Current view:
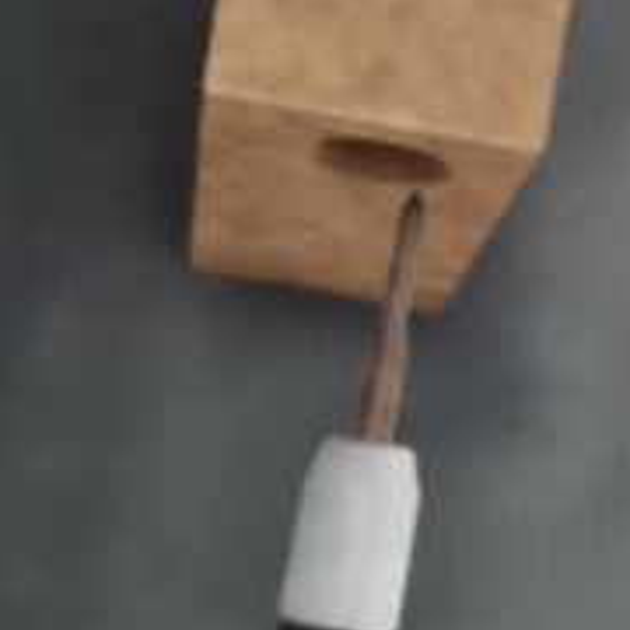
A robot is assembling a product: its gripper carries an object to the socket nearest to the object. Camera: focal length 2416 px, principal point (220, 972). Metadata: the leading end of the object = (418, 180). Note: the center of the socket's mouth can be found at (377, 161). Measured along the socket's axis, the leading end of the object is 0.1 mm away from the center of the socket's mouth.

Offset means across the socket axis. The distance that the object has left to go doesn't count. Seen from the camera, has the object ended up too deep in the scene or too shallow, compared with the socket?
Too deep

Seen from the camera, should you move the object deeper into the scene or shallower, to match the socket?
Shallower

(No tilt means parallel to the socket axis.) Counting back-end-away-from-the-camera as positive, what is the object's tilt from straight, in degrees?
10 degrees

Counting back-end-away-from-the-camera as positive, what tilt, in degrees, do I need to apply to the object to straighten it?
-10 degrees

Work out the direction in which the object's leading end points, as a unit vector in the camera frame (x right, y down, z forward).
[0.17, -0.95, -0.25]

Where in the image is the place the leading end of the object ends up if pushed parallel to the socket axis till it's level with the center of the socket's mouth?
(418, 178)
